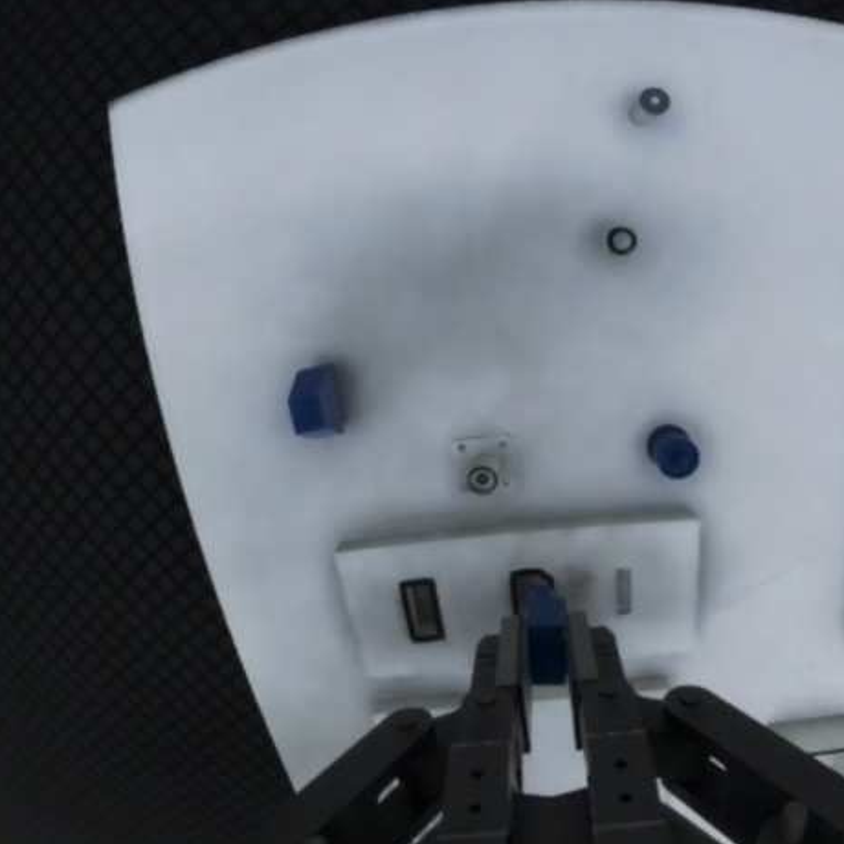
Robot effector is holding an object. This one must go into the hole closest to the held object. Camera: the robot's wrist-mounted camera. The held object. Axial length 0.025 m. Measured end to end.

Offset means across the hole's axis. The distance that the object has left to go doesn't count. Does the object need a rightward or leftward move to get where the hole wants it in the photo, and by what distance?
Leftward, 3.0 mm
